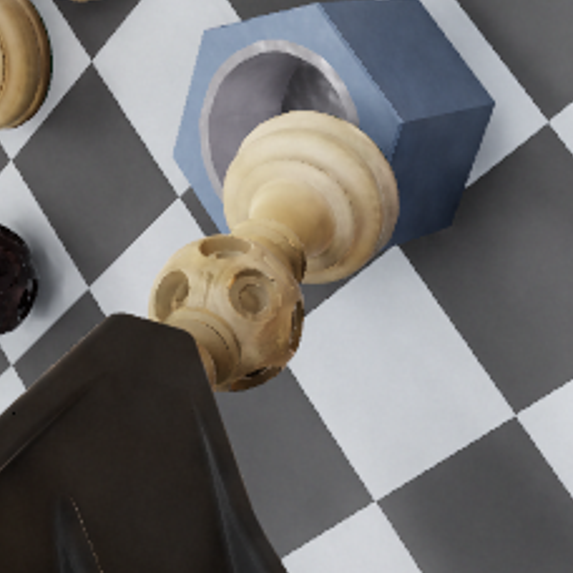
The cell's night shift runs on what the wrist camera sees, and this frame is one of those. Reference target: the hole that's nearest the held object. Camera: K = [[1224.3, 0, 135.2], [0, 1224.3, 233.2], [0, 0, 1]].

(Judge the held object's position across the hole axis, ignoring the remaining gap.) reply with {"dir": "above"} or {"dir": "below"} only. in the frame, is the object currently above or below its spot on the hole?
{"dir": "below"}
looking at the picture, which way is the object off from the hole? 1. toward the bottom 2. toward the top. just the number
1
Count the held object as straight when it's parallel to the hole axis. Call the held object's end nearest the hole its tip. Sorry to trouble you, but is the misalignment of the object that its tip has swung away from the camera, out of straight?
Yes
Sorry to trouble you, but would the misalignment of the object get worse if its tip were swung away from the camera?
Yes
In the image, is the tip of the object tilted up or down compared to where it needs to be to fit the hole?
up
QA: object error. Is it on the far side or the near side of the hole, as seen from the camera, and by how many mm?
Near side, 10.5 mm
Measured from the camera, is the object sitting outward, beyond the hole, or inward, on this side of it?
Inward
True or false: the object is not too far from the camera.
True
